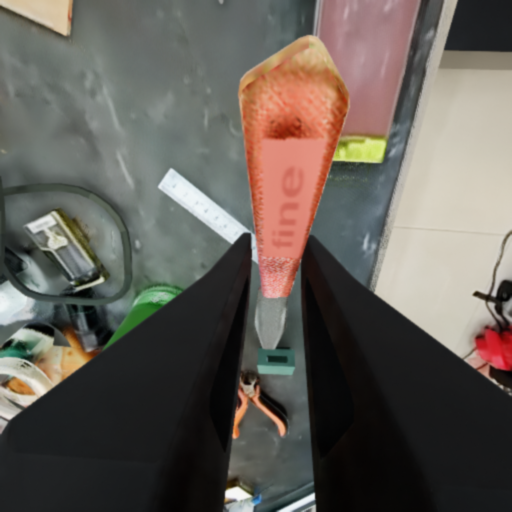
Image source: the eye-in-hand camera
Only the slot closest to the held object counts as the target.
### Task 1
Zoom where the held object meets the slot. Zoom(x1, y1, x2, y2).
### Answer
zoom(220, 310, 320, 410)
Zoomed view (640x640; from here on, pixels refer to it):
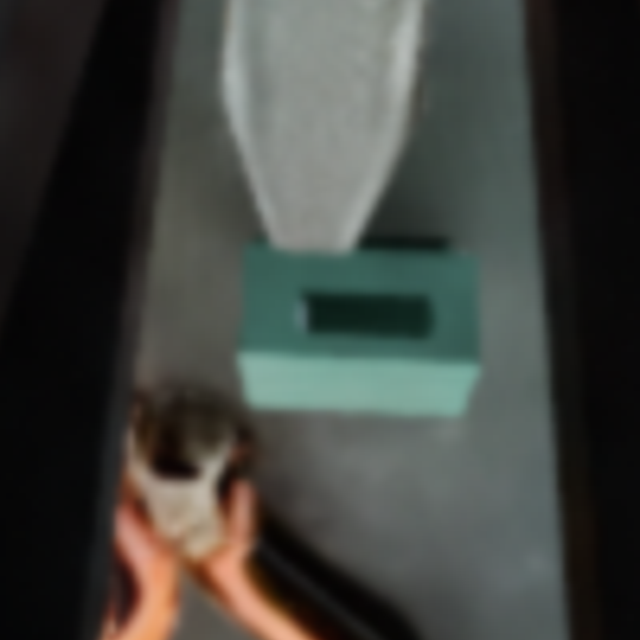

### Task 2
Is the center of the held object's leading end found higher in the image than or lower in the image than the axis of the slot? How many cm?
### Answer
0.07 cm lower

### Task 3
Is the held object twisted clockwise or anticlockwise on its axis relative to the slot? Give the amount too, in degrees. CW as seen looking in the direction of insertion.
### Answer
0.5° clockwise

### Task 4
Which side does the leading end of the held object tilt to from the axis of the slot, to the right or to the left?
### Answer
left

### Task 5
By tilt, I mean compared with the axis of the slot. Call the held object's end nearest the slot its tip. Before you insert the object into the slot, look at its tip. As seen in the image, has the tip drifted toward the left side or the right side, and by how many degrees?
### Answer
The left side, 1.7 degrees

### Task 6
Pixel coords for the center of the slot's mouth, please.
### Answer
[365, 315]

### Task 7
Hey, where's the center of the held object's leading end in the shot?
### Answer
[311, 245]

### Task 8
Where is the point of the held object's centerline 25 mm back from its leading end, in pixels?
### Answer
[317, 178]

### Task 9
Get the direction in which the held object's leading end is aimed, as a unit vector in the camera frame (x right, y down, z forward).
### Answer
[0.01, 0.55, 0.83]

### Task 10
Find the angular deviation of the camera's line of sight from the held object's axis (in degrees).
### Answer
15.1

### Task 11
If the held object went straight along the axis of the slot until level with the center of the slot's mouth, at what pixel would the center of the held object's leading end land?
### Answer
[312, 321]

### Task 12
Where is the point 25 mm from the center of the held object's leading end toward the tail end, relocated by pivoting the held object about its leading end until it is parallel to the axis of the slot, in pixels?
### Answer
[310, 183]

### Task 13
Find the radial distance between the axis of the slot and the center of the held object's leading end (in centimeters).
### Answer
0.72
